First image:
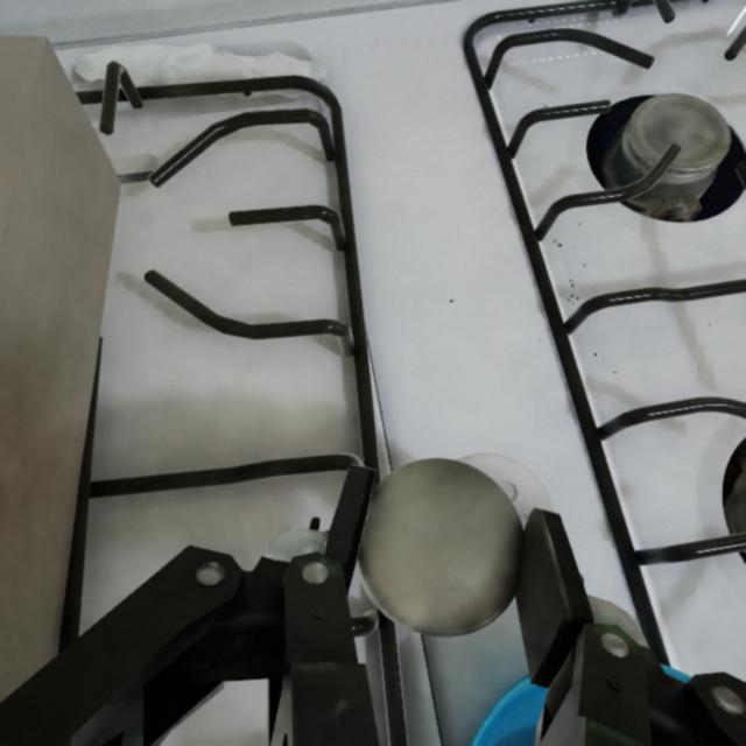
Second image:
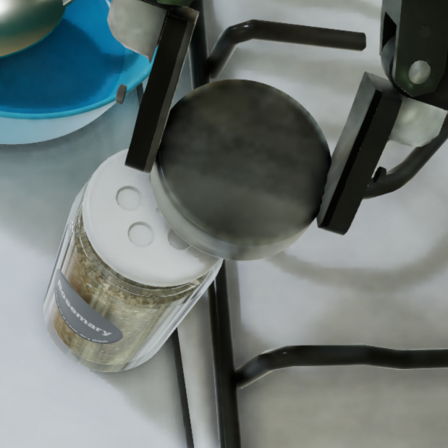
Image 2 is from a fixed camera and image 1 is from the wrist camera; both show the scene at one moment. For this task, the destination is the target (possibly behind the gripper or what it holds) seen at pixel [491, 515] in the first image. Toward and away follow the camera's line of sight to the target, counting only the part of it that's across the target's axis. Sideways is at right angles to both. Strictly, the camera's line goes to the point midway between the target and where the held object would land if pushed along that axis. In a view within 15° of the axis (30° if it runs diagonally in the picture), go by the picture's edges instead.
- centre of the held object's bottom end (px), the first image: [432, 547]
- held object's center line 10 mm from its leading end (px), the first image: [440, 543]
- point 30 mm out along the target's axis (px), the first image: [516, 503]
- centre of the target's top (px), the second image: [161, 210]
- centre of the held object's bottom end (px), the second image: [236, 180]
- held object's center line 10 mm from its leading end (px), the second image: [244, 165]
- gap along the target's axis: 6 mm
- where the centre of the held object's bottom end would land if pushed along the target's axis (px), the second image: [231, 188]
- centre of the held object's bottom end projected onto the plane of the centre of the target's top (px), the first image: [430, 548]

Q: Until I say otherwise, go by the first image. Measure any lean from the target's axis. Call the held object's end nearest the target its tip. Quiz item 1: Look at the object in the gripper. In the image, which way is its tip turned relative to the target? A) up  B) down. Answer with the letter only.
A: B

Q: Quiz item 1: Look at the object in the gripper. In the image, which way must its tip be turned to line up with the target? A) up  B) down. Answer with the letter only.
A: A

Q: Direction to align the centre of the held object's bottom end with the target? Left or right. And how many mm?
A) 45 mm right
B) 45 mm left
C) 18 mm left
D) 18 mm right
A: D

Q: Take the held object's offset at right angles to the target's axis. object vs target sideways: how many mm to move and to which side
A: 18 mm, right

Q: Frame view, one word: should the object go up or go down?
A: up

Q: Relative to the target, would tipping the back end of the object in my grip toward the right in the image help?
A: No

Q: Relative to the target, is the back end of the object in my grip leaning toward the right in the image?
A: Yes

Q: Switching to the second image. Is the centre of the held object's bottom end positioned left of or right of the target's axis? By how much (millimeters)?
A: right, 13 mm
